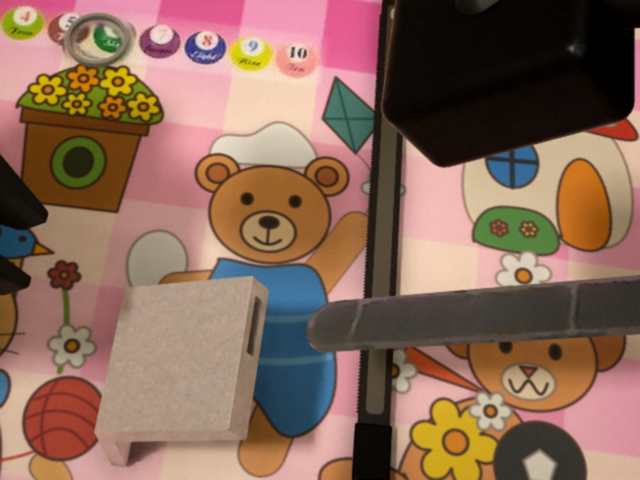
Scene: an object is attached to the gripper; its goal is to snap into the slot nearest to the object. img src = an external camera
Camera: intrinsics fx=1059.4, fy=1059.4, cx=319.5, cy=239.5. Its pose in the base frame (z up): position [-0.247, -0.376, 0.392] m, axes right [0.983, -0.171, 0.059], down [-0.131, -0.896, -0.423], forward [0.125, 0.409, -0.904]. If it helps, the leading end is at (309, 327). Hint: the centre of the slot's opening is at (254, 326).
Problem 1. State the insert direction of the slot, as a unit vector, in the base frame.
[-0.83, 0.25, -0.49]
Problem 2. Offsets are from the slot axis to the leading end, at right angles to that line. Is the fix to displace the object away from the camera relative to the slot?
No
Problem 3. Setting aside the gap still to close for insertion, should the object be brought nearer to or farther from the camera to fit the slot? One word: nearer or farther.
nearer
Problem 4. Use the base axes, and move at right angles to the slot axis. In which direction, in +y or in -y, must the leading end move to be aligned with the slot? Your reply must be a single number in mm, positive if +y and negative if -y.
+1.0
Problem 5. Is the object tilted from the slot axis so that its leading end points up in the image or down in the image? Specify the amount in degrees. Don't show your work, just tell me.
0 deg
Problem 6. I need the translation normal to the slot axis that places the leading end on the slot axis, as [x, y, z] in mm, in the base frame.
[-1.0, 1.0, 2.2]
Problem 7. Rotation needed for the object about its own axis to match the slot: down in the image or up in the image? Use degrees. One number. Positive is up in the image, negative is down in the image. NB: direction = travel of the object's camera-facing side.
-20
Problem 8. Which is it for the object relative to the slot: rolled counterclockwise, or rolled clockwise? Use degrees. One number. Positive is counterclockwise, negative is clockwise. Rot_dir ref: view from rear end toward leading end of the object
-20
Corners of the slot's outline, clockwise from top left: (255, 295), (261, 300), (253, 357), (246, 352)
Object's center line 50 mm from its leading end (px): (457, 316)
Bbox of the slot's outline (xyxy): [246, 295, 261, 357]
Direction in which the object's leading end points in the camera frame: [-0.89, 0.10, 0.45]
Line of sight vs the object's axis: 62 deg
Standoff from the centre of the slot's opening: 19.0 mm
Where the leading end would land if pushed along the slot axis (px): (258, 330)
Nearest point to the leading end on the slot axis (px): (306, 322)
